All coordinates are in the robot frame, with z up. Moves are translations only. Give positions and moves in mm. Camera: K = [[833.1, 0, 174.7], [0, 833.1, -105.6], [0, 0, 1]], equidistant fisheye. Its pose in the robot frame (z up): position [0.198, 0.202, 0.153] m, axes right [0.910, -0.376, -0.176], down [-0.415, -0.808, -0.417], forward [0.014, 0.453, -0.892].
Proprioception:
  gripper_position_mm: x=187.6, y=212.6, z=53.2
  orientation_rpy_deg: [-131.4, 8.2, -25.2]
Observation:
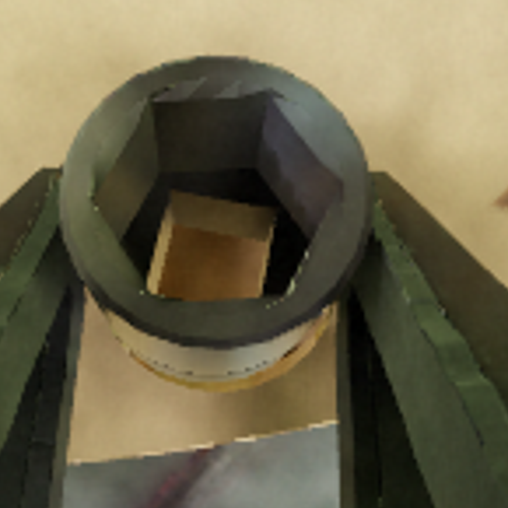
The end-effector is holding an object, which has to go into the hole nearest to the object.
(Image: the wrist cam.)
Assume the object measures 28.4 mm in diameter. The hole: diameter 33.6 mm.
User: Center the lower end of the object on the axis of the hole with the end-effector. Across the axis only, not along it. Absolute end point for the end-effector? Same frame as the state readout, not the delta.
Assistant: x=187.7, y=212.9, z=53.2
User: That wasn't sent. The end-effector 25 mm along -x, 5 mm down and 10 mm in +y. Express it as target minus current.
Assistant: x=-25.0, y=10.0, z=-5.0
